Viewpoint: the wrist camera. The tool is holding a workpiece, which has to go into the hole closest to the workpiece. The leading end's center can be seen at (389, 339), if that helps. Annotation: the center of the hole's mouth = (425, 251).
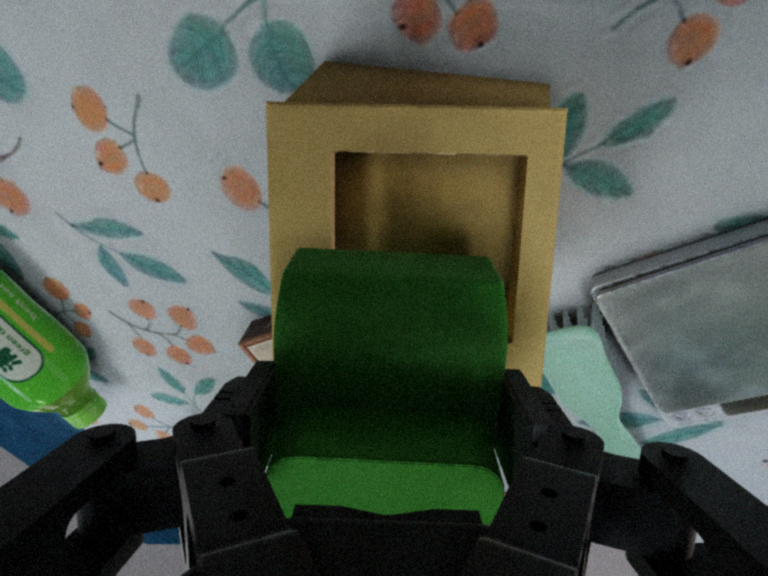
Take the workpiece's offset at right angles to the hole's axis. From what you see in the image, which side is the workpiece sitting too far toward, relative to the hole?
The left
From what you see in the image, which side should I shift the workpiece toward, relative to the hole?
The right
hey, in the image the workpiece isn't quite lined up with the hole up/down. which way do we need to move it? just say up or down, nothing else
up
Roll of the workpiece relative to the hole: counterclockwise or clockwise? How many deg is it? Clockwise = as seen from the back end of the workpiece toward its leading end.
Clockwise, 1°
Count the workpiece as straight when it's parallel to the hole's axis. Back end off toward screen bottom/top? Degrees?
Toward screen bottom, 7°
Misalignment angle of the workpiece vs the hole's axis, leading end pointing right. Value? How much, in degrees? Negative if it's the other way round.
0
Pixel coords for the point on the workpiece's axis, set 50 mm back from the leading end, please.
(386, 425)
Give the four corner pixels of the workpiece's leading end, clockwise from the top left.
(297, 247), (490, 256), (470, 422), (299, 413)
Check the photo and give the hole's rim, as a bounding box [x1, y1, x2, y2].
[331, 150, 527, 343]
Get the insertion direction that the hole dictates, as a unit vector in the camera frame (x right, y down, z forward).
[0.01, -0.22, 0.97]
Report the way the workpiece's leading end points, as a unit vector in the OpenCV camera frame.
[0.02, -0.34, 0.94]
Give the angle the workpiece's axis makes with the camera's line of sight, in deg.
26°
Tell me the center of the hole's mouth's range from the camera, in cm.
18.5 cm
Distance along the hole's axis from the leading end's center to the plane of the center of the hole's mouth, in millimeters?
Unclear from nearly end-on: about 3 to 23 mm. A side view would help.
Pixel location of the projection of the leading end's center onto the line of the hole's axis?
(427, 256)
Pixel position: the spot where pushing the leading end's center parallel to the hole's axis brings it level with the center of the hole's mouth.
(389, 330)
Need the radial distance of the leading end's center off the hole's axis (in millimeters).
32 mm
